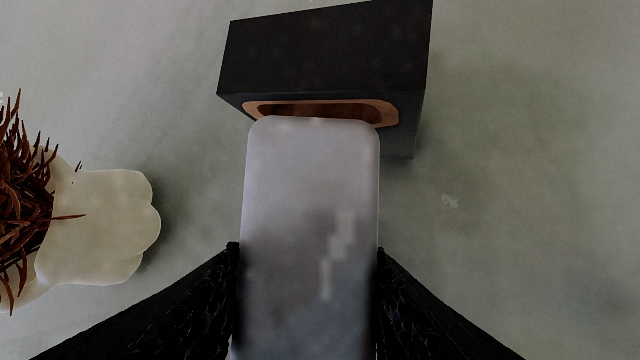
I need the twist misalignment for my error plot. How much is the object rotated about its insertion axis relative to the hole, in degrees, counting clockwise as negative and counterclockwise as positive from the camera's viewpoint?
-19°

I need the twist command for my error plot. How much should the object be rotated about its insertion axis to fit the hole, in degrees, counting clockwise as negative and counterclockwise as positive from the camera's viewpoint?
19°

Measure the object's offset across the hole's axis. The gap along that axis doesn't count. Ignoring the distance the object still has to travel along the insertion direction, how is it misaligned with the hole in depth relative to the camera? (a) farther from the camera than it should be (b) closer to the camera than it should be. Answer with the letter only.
b

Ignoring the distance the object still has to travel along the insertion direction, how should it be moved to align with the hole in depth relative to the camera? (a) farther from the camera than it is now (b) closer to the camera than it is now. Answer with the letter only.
a

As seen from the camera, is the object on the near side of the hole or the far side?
near

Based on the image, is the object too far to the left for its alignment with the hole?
Yes

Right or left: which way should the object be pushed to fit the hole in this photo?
It should be pushed to the right.

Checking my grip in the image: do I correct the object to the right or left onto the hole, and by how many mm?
Right, 0.6 mm

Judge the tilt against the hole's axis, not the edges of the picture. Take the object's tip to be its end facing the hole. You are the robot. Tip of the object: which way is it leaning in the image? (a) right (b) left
b

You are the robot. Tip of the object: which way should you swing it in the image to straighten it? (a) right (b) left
a
